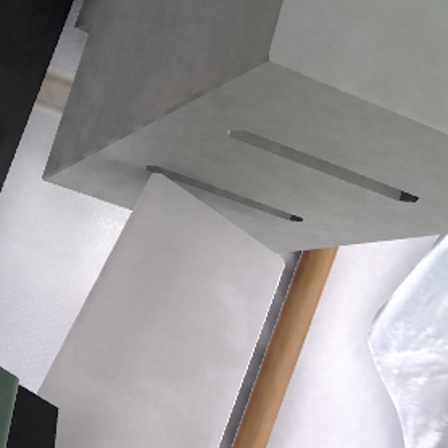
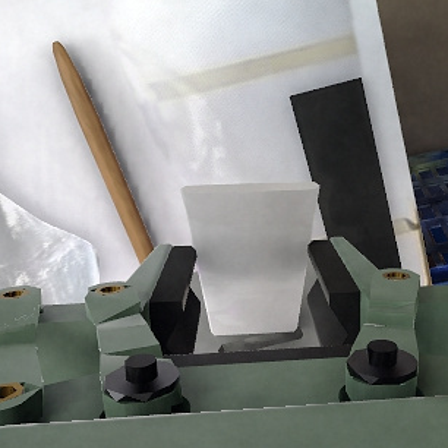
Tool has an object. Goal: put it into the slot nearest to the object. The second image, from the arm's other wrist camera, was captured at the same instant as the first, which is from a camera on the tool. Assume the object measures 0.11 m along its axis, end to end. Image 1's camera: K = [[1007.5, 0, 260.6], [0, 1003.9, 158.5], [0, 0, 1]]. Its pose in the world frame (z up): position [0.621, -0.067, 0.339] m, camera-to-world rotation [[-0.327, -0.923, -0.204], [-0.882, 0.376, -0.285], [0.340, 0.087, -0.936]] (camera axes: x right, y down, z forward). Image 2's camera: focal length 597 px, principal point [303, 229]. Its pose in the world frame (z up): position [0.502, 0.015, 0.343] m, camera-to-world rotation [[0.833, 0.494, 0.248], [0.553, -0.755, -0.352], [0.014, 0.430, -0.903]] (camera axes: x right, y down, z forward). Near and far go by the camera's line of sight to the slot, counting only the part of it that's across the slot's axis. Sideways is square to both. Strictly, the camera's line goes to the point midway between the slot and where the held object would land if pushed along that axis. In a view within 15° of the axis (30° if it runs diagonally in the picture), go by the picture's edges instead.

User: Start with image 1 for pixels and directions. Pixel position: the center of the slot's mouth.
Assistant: [225, 194]

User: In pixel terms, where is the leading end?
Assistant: [220, 220]

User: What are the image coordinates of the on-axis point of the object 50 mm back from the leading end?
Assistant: [133, 418]

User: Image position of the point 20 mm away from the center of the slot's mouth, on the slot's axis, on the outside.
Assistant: [201, 284]

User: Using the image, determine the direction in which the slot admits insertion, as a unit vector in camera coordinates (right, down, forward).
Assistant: [0.25, -0.93, 0.25]

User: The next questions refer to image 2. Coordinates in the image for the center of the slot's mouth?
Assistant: [260, 341]

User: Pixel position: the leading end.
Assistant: [254, 330]

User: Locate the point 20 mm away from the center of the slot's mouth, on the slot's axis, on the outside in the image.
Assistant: [246, 310]

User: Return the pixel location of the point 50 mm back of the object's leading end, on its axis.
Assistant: [253, 282]

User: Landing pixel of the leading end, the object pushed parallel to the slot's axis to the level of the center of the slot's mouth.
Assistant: [258, 338]

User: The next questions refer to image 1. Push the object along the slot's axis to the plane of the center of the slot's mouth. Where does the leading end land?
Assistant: [226, 197]

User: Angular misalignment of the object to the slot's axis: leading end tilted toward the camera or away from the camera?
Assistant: Away

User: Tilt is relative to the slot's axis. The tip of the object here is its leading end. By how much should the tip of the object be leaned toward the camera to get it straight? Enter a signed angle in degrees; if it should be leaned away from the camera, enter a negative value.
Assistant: 28°

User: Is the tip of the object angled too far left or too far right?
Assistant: Too far right

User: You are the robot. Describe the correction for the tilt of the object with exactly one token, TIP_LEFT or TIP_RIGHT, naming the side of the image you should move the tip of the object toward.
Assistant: TIP_LEFT

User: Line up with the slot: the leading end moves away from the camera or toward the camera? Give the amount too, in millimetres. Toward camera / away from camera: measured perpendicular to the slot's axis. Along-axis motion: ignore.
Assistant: Toward, 2.7 mm
